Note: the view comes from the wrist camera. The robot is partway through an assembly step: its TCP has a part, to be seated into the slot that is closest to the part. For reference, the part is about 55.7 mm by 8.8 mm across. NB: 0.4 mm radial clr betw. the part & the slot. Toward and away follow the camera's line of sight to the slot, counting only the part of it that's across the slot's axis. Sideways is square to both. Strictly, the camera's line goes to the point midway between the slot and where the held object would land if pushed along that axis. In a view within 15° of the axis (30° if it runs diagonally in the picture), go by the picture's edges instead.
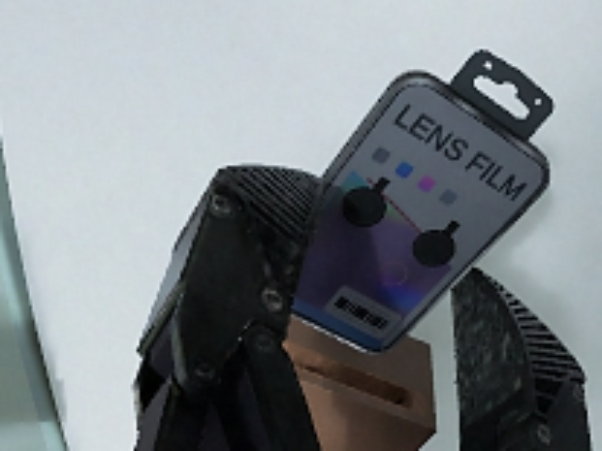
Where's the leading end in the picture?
[315, 321]
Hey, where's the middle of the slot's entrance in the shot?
[346, 375]
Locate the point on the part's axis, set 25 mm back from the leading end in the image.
[355, 273]
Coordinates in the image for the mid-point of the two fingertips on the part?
[399, 204]
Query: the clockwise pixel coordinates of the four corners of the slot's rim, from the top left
[276, 338], [411, 391], [412, 410], [273, 357]
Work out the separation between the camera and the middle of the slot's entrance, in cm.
24.5 cm
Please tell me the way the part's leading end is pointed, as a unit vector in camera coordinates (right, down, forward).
[-0.53, 0.63, 0.57]
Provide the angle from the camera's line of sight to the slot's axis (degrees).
49
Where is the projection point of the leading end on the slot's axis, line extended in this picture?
[367, 347]
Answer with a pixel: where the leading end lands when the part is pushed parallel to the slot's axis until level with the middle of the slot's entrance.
[295, 350]
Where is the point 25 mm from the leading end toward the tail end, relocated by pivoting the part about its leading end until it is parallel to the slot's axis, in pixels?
[349, 271]
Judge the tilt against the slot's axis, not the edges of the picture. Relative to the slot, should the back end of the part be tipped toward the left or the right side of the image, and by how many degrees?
Toward the left side, 5 degrees
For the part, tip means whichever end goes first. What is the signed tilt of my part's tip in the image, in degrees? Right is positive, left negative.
-5°
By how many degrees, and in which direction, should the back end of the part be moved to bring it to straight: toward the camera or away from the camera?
3°, toward the camera
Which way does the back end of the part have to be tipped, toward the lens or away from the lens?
Toward the lens
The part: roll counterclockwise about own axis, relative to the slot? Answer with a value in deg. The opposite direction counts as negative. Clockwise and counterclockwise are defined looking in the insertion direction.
-1
